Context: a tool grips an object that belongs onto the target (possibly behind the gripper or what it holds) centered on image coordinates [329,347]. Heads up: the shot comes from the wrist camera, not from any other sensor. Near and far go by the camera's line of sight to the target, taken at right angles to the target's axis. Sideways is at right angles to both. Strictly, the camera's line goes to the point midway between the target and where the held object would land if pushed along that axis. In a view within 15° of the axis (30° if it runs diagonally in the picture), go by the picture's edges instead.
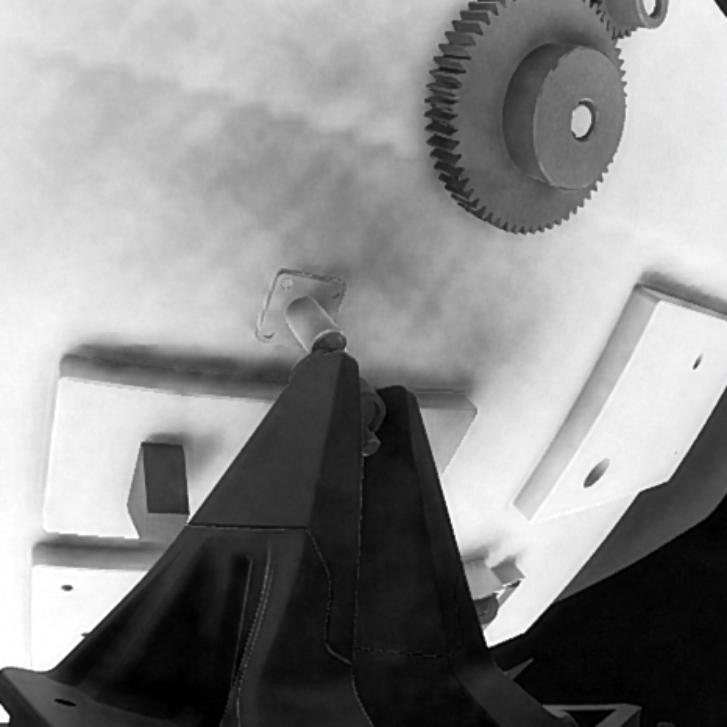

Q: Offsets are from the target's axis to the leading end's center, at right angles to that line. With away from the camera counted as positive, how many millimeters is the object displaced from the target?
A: 3 mm
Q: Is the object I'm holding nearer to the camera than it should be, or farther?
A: It's farther than it should be.
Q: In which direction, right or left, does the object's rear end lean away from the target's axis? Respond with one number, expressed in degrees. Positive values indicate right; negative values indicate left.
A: 0
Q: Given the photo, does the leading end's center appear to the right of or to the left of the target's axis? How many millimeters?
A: 5 mm left
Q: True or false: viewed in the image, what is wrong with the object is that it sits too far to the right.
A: False
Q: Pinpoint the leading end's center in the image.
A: (321, 377)
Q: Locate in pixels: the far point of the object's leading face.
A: (336, 397)
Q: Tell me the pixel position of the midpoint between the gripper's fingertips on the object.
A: (351, 373)
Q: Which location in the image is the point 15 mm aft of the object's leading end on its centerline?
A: (353, 423)
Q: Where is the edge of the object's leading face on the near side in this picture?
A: (304, 355)
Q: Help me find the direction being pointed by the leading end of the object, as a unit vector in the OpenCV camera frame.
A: [-0.36, -0.35, 0.86]
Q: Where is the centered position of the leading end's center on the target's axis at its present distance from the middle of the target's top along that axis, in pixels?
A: (335, 355)
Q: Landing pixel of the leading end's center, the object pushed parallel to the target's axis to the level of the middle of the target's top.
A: (315, 369)
